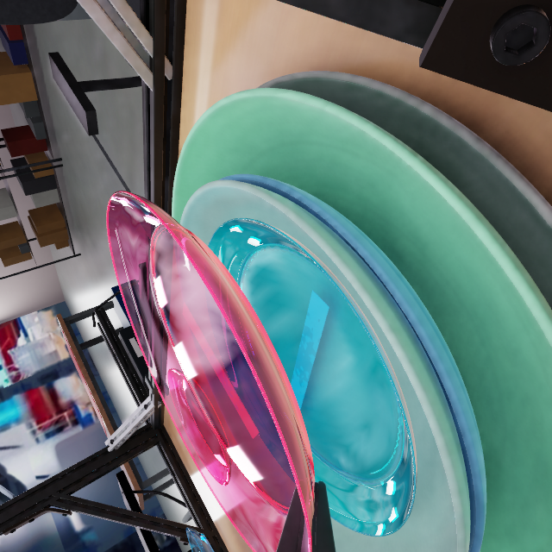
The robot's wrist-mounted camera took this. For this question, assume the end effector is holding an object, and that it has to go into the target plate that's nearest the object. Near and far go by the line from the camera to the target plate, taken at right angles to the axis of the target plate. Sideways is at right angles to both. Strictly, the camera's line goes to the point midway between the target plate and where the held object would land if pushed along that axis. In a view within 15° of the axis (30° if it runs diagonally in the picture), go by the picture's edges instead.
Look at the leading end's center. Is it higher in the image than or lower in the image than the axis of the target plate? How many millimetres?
20 mm higher
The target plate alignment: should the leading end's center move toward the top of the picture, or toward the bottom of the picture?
down
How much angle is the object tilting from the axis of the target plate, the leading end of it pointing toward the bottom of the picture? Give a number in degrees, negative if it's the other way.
0
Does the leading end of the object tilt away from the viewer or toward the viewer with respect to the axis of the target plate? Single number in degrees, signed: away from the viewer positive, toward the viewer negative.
-1
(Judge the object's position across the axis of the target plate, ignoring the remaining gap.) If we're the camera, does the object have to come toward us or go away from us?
away from us
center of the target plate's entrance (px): [273, 391]
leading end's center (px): [218, 367]
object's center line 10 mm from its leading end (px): [196, 379]
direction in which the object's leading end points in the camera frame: [0.81, -0.36, 0.46]
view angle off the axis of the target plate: 68°
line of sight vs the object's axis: 75°
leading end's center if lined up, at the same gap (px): [229, 416]
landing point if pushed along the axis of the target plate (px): [266, 343]
